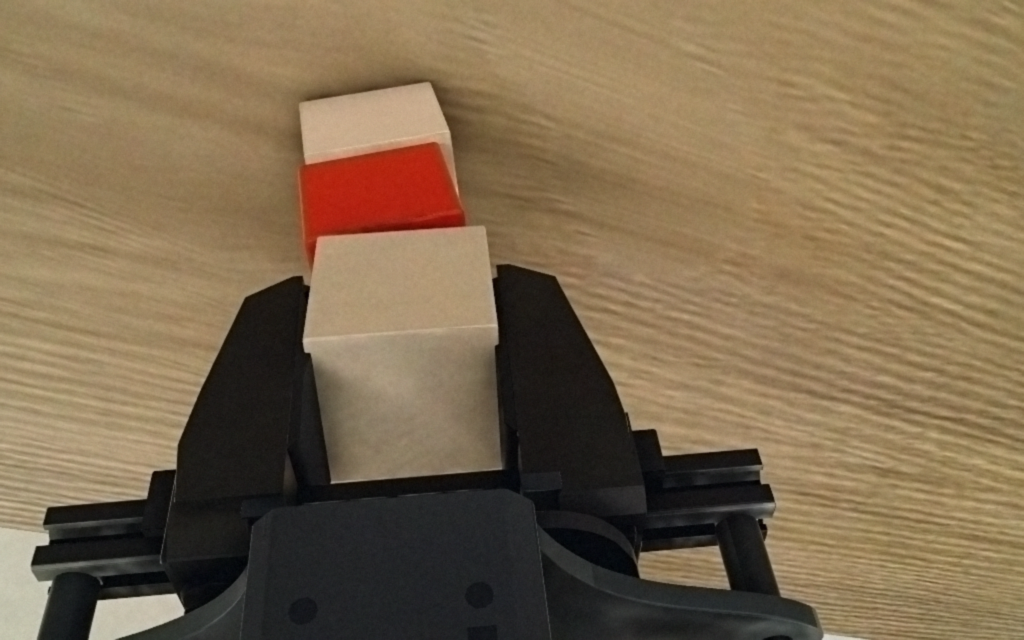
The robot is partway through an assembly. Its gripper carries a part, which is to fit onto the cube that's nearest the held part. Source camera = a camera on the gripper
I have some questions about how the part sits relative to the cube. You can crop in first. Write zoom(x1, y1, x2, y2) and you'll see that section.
zoom(220, 130, 580, 490)
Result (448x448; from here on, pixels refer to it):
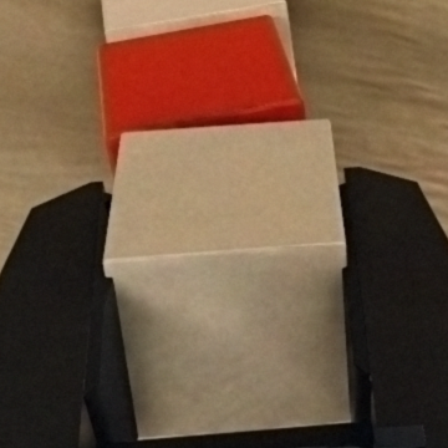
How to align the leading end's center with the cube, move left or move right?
Left
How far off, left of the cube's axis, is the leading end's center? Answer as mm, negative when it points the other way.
-2
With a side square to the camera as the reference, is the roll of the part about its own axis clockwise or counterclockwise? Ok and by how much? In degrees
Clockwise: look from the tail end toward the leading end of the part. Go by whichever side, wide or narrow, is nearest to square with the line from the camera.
5° counterclockwise
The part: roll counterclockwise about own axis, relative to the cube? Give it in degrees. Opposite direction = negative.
-4
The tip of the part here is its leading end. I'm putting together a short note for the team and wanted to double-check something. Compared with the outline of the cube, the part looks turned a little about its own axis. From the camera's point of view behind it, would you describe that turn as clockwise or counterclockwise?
Clockwise
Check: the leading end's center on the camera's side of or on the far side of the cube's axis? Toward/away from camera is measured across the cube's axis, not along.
Camera's side
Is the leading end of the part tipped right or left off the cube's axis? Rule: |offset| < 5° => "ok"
Right
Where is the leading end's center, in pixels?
[235, 211]
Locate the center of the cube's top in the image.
[219, 199]
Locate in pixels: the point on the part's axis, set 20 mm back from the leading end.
[235, 296]
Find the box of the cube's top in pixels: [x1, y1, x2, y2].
[99, 98, 326, 291]
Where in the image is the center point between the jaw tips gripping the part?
[233, 231]
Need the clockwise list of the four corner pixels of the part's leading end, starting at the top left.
[120, 130], [329, 116], [338, 283], [148, 297]
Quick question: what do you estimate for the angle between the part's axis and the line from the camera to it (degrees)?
35
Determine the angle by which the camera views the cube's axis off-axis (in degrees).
34
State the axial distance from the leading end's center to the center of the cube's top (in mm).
6
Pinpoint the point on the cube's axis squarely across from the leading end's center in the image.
[224, 222]
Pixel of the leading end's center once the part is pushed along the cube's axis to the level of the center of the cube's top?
[230, 188]
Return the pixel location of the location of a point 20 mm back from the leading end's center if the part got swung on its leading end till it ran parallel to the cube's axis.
[253, 294]
